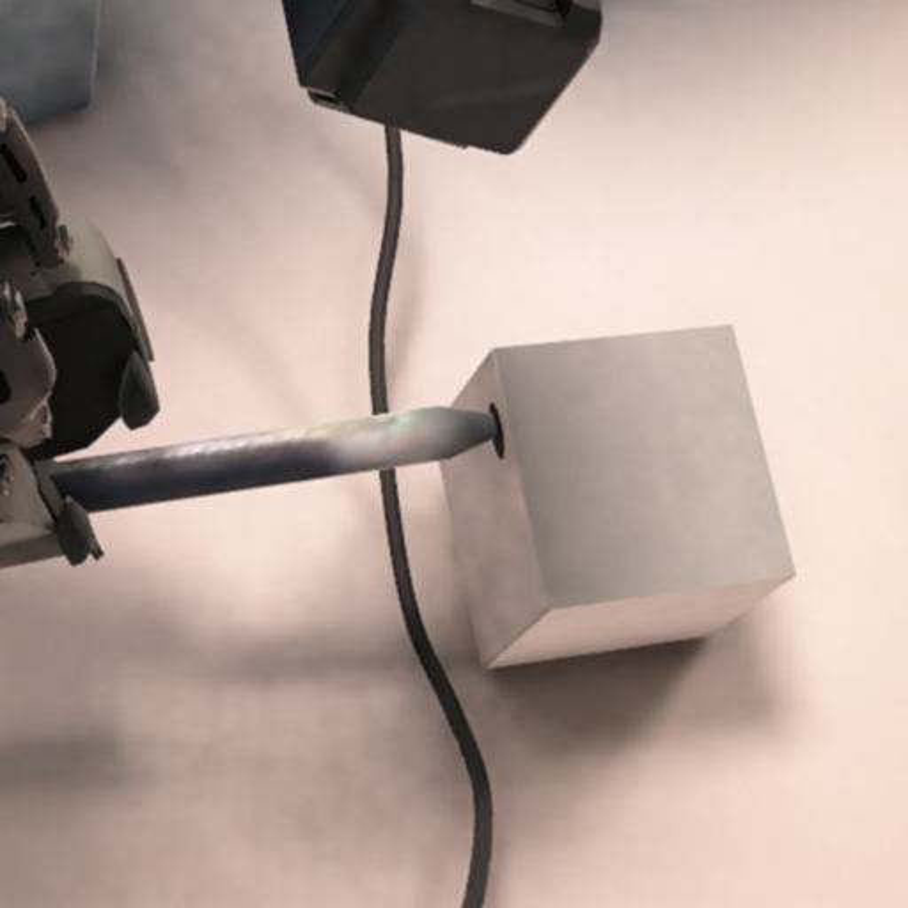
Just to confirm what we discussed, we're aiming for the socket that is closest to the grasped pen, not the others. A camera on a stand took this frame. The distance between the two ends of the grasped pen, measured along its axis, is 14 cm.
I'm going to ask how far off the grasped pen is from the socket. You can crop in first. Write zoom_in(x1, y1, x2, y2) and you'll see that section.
zoom_in(270, 290, 550, 570)
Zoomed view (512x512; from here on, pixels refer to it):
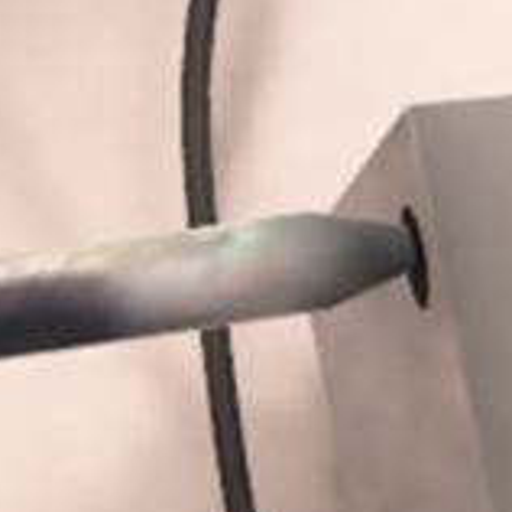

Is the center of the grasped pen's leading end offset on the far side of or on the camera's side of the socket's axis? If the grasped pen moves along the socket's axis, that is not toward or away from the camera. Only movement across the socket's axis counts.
Camera's side

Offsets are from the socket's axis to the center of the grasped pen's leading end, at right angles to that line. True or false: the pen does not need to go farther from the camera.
False

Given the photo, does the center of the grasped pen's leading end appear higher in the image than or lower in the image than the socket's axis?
Higher

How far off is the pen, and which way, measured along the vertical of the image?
1.2 mm toward the top

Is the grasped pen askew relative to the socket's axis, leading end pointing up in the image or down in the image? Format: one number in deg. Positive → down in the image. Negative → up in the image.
-2.3

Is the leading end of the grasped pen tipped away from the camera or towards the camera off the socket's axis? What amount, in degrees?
Towards, 7.6°

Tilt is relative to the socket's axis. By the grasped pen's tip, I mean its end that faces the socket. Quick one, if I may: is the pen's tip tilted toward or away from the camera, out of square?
Toward
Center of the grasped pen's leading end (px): (411, 247)
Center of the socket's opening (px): (414, 257)
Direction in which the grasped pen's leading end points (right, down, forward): [0.97, -0.15, 0.18]
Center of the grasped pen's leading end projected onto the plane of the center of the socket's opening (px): (432, 244)
